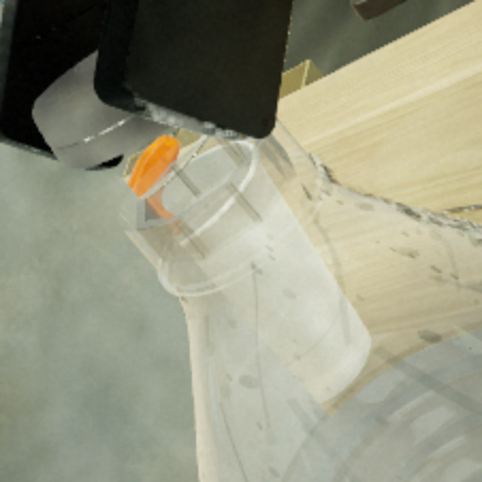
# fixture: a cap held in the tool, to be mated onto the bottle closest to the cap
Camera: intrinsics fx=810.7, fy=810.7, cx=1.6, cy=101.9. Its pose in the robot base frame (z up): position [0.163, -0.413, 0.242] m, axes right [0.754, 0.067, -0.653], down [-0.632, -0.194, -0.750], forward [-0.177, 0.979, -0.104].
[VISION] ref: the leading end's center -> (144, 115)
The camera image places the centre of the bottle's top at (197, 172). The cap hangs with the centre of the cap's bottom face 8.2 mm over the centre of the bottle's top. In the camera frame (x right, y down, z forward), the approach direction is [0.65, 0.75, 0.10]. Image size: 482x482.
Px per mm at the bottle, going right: 7.9
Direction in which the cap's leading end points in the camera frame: [0.55, 0.83, 0.12]
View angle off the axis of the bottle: 72°
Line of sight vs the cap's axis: 77°
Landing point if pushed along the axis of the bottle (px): (181, 159)
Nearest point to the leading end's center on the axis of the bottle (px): (156, 125)
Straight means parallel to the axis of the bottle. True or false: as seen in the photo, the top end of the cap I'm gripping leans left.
False
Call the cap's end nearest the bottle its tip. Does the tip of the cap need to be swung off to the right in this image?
Yes.
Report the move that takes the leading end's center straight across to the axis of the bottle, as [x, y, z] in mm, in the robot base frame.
[0.9, -8.5, 0.0]
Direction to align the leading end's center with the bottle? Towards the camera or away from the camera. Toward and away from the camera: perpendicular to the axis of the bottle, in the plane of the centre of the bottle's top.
Towards
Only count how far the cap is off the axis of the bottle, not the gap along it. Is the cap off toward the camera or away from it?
away
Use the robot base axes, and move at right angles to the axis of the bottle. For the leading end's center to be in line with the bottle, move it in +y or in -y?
-y
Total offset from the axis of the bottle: 8.5 mm
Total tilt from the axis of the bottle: 7°
